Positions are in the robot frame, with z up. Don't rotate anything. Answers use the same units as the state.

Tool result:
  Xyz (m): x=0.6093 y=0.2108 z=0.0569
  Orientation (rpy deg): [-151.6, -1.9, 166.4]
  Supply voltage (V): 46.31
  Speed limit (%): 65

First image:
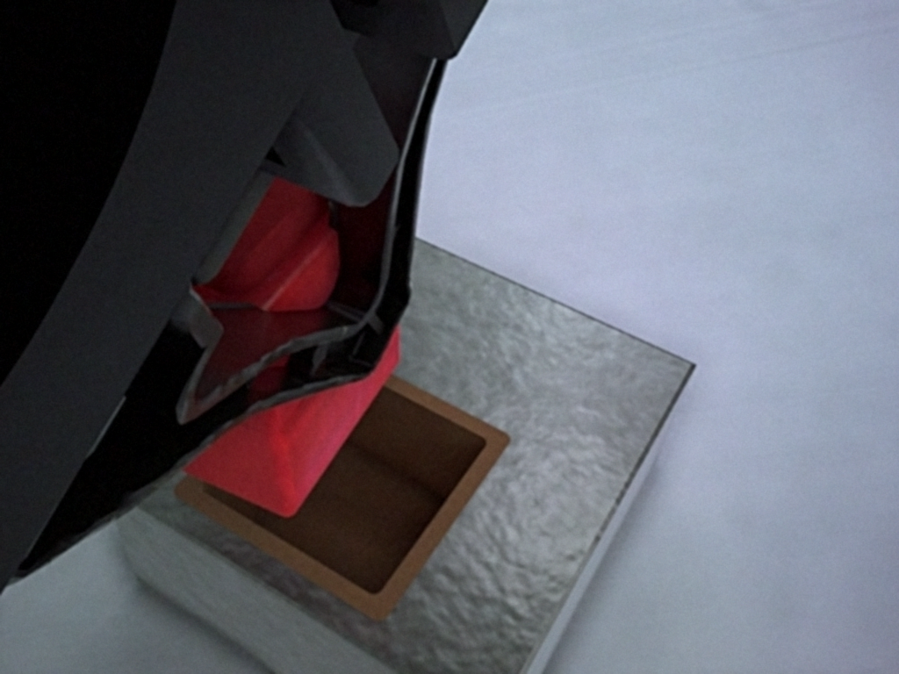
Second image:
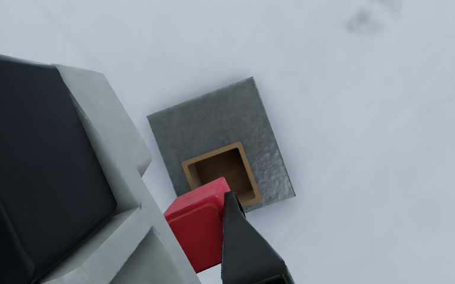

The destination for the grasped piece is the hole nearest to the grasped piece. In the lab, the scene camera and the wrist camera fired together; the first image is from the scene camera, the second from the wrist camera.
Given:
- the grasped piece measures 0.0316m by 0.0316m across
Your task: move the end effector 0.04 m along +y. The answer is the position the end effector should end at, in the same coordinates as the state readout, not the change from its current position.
x=0.6093 y=0.2508 z=0.0569

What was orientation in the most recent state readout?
[-151.6, -1.9, 166.4]

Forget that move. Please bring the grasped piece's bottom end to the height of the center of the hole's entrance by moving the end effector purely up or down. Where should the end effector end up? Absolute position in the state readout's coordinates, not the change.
x=0.6093 y=0.2108 z=0.0333
